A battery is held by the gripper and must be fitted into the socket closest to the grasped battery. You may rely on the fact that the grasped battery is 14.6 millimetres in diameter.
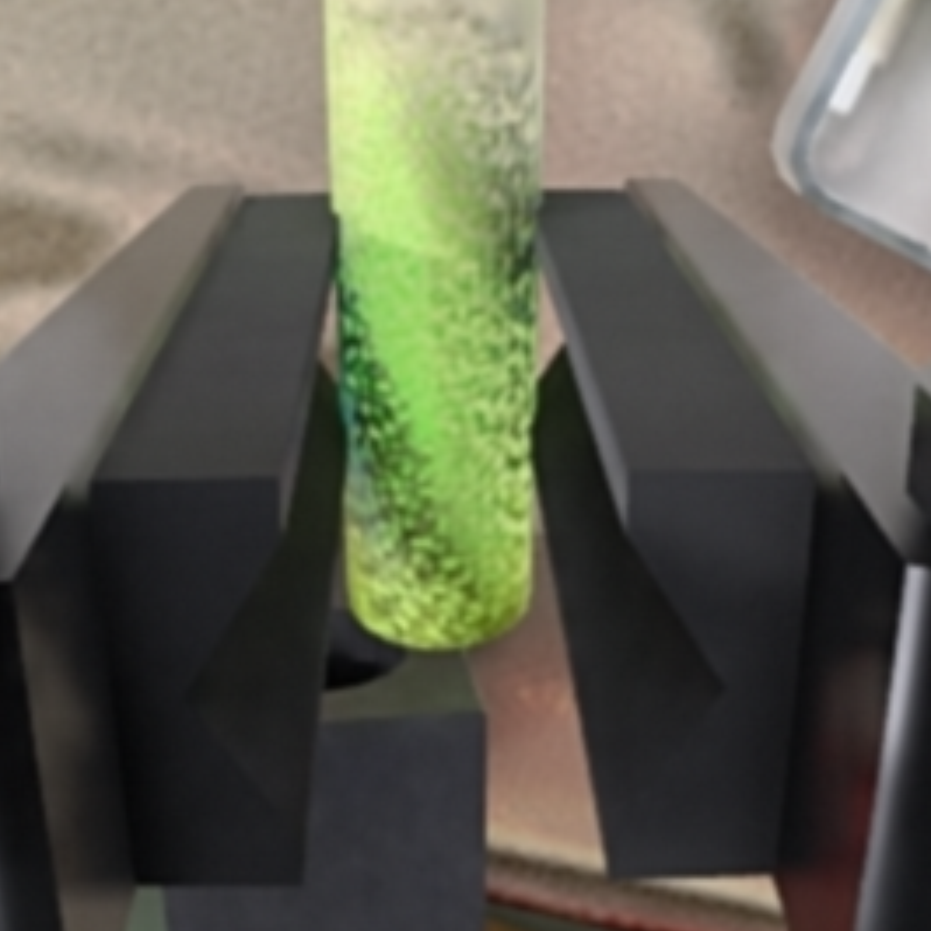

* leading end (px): (439, 600)
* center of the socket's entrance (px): (311, 647)
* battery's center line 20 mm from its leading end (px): (437, 380)
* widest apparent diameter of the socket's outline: 196 px
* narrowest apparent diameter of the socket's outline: 85 px
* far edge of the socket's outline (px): (313, 607)
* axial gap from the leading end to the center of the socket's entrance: 6.7 mm
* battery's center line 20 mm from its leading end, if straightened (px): (438, 364)
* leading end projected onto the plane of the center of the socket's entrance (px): (439, 674)

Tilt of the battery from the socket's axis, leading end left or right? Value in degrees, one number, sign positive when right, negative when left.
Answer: 1

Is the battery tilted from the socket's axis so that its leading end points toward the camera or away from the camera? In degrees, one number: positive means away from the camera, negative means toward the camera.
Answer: 10

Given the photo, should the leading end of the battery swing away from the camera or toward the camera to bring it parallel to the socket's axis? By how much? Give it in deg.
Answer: 10° toward

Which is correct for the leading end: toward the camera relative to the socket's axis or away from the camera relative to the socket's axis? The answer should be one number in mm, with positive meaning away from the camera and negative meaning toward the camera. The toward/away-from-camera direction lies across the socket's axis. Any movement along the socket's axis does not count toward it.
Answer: -5.7

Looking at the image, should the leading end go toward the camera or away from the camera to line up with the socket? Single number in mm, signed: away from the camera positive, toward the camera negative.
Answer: 5.7
